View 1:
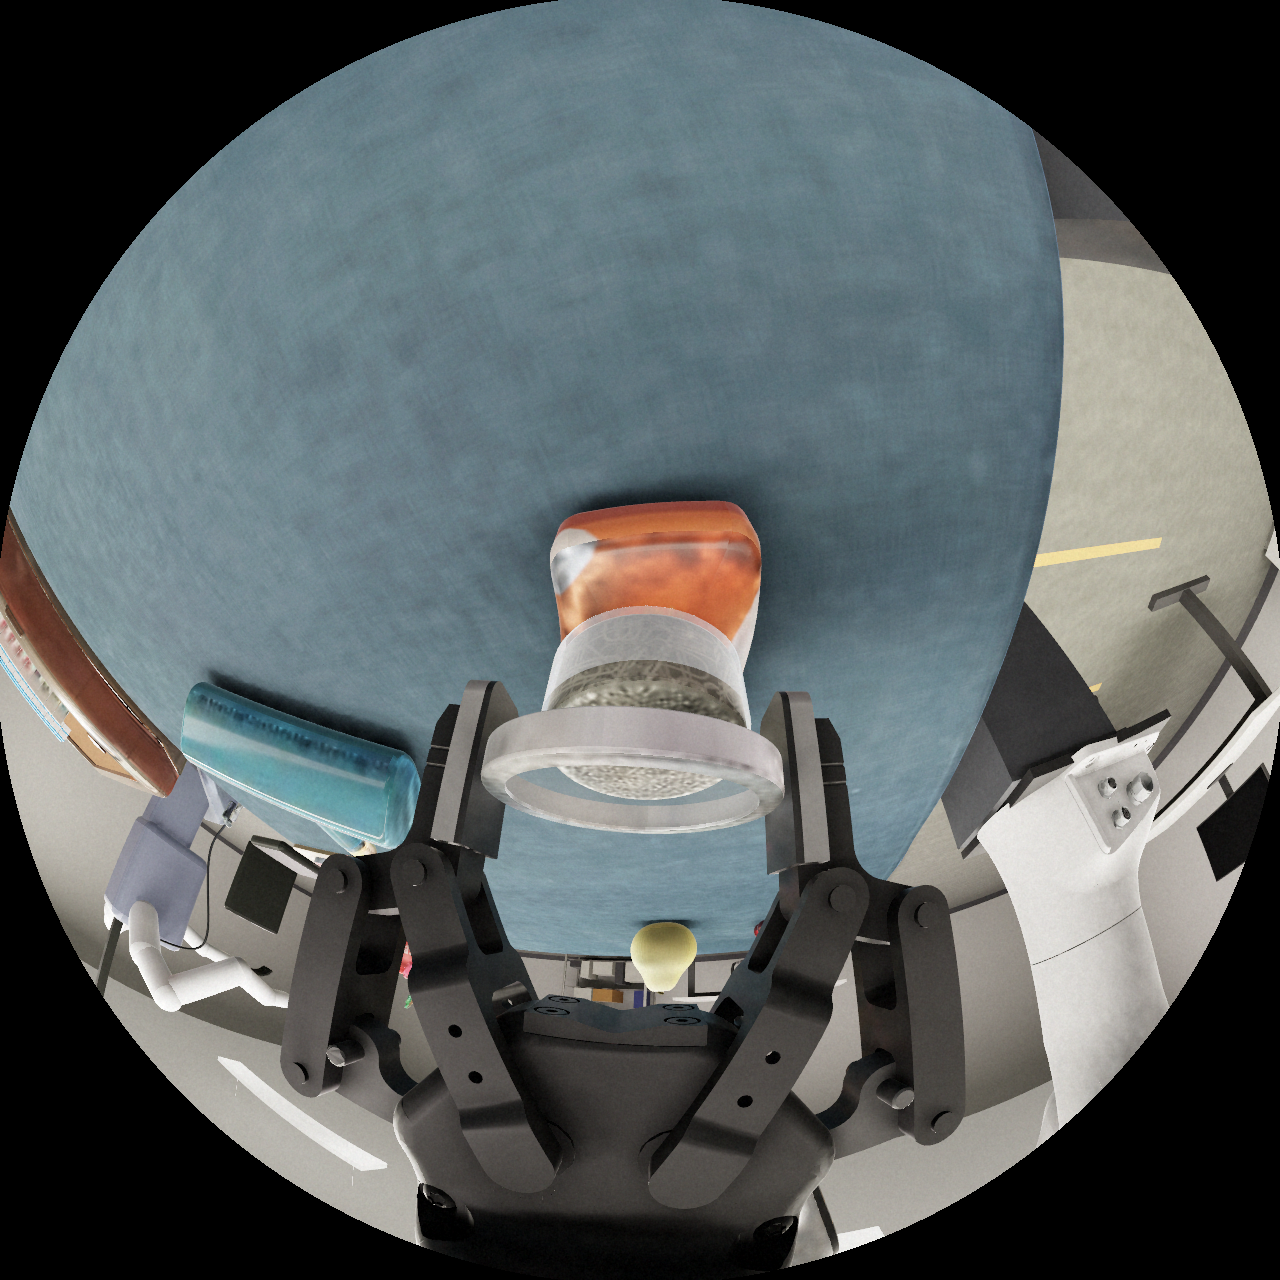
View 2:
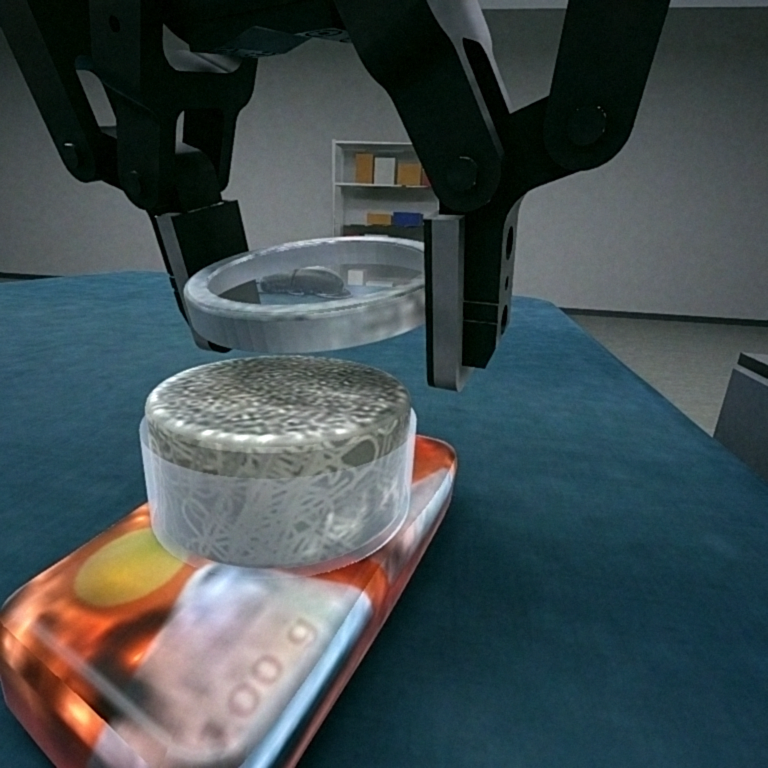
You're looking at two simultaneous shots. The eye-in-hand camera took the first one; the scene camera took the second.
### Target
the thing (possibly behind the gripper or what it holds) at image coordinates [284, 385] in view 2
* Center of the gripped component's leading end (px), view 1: (633, 771)
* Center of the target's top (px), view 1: (644, 754)
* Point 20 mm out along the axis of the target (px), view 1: (641, 820)
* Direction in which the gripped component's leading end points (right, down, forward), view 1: [0.05, -0.81, 0.58]
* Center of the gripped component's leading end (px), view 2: (324, 297)
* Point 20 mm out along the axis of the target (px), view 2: (282, 294)
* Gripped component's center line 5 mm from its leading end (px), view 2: (321, 278)
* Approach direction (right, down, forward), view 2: [-0.04, 0.95, 0.32]
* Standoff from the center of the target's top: 17.2 mm
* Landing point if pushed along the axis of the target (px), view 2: (324, 364)
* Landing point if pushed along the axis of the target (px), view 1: (636, 709)
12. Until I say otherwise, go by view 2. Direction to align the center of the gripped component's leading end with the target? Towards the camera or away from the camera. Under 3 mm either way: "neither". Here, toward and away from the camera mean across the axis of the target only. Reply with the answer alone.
Towards
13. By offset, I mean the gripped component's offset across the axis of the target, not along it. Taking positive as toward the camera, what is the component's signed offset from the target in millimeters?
-16.6 mm
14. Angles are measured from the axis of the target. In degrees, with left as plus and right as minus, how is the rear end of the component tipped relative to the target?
+8°
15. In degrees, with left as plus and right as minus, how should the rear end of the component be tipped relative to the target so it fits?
-8°
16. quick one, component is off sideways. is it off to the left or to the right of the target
to the right
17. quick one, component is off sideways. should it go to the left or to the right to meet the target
to the left
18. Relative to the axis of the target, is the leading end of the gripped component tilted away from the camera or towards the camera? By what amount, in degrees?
Away, 10°
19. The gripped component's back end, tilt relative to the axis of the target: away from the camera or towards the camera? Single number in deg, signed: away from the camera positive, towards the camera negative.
-10
